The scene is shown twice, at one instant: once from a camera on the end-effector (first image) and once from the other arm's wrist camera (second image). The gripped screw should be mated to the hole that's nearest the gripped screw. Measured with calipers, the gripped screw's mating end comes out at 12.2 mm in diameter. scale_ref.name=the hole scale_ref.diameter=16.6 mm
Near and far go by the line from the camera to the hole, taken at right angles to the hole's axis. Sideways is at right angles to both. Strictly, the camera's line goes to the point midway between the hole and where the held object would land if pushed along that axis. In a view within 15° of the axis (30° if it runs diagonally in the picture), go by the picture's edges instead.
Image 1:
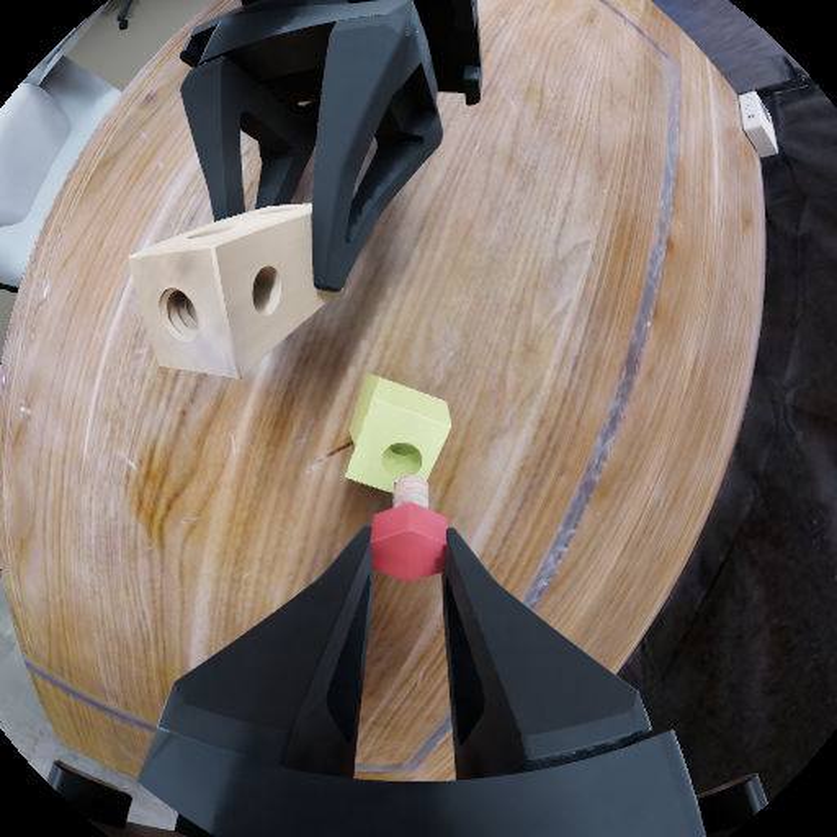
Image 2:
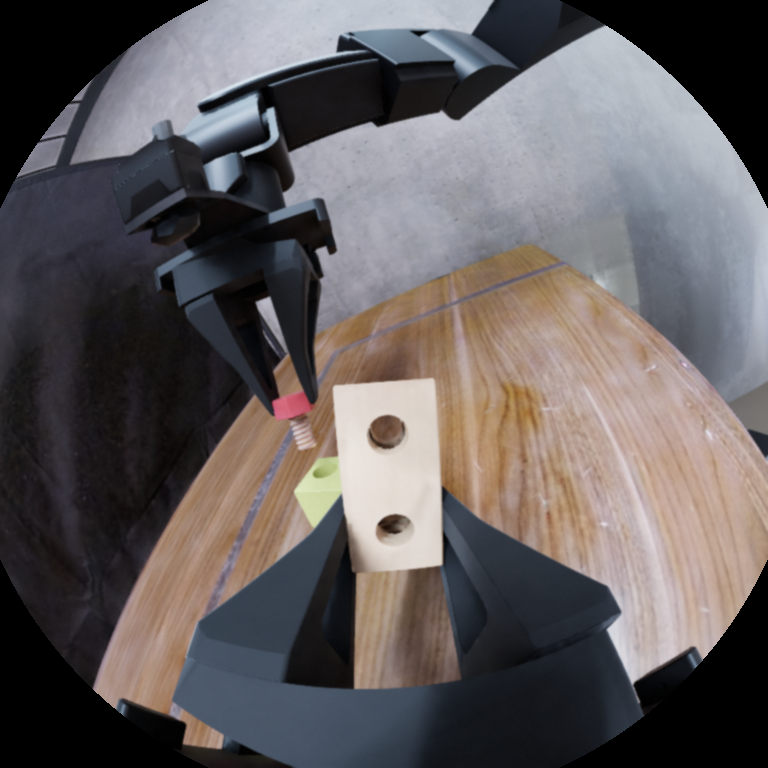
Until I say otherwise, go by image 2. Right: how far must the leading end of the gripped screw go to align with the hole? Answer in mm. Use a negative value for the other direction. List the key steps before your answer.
Leading end at (308, 447), hole at (325, 470)
Gap along the axis ≈ 18.6 mm
Pushed straight in, it lands at (319, 472)
Its miss has a component of 6.2 px left
Scale that way ≈ 1.57 px/mm
Offset = 6.2 / 1.57 = 3.9 mm
Answer: 3.9
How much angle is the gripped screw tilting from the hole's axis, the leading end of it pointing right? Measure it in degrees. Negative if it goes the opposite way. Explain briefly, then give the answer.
Leading end at (308, 447)
30 mm back along its center line: (292, 400)
If it were straight, that would be at (290, 402)
The difference has a component of 2.1 px right
At about 1.69 px/mm, that's 2.1 / 1.69 = 1.2 mm
Its rear end leans asin(1.2 / 30) = 2° that way, so its leading end points left
Answer: -2
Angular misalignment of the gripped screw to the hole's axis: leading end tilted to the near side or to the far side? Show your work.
If it were straight, the gripped screw would be seen about 68° from end-on
It's seen about 76° from end-on
Its rear end leans 76 - 68 = 8° to the far side, so its leading end points to the near side
Answer: near side
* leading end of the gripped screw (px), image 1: (411, 485)
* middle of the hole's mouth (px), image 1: (402, 460)
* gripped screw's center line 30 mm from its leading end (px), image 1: (409, 550)
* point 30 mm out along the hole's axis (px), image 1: (398, 504)
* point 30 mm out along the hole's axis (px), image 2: (307, 428)
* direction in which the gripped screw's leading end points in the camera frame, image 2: [0.28, 0.95, 0.12]
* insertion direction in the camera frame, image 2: [0.27, 0.93, 0.26]
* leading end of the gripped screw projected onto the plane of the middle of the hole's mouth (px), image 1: (411, 460)
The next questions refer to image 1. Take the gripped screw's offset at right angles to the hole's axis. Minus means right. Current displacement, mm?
-4.0 mm
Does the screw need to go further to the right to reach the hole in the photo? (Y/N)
N
